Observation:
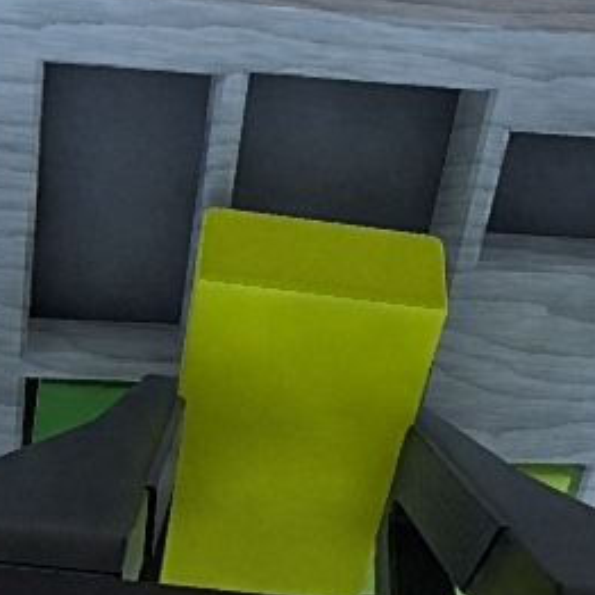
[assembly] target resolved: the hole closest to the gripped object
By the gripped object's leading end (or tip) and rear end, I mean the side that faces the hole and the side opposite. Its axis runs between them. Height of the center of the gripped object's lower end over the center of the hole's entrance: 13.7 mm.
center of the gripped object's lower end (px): [290, 382]
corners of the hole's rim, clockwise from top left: [246, 71], [496, 90], [410, 447], [194, 441]
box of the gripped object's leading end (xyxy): [160, 201, 444, 529]
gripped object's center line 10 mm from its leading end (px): [287, 442]
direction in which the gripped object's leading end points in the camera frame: [0.00, -0.61, 0.79]
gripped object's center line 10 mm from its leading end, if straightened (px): [297, 436]
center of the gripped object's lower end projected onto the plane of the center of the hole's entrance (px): [281, 316]
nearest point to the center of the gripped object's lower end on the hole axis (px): [349, 341]

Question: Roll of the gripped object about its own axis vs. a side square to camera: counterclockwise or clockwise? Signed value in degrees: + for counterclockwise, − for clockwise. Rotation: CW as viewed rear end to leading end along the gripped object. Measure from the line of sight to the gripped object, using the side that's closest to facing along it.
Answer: -6

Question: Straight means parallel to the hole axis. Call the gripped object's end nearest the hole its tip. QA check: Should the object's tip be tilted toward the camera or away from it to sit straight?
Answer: The tip should be tilted 6° away from the camera.

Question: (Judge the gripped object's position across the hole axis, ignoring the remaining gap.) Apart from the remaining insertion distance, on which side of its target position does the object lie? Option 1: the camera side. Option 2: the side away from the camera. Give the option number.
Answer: 2

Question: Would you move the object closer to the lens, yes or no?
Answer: Yes

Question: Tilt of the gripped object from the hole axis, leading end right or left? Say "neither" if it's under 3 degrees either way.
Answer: right

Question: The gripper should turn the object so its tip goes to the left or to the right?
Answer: So the tip goes to the left.
